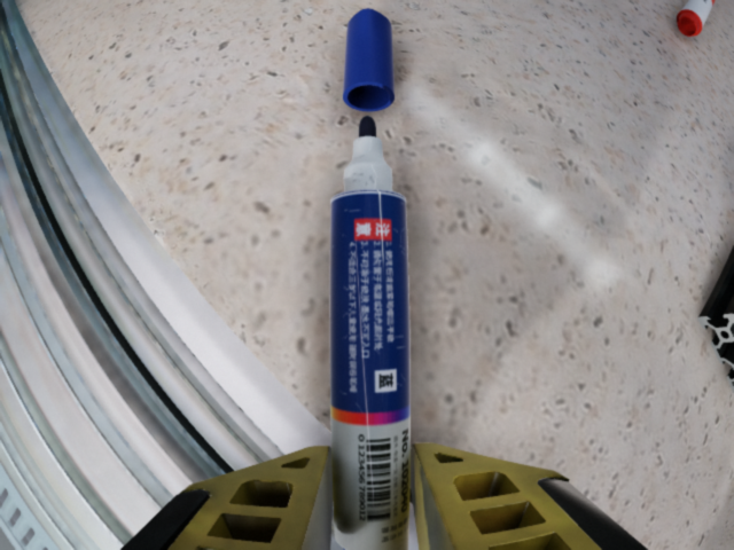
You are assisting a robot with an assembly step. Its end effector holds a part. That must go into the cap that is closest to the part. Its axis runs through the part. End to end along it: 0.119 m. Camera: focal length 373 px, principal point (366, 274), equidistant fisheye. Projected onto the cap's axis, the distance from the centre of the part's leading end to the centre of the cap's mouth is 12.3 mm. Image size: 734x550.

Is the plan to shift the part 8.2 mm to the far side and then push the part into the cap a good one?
Not yet. Tilt the part's rear end 3.8 degrees to the near side, pivoting on its leading end. Then make that move, and push it straight in.
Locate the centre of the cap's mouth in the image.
(368, 98)
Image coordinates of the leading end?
(367, 116)
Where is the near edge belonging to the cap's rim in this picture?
(368, 85)
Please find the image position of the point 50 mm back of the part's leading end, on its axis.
(369, 308)
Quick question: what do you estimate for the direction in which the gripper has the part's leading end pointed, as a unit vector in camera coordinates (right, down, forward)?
[-0.01, -1.00, 0.10]
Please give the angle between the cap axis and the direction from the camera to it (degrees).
53.5 degrees
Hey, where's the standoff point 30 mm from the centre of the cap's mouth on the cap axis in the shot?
(367, 188)
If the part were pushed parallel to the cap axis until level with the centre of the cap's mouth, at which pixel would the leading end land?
(367, 81)
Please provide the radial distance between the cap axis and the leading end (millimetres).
8.2 mm
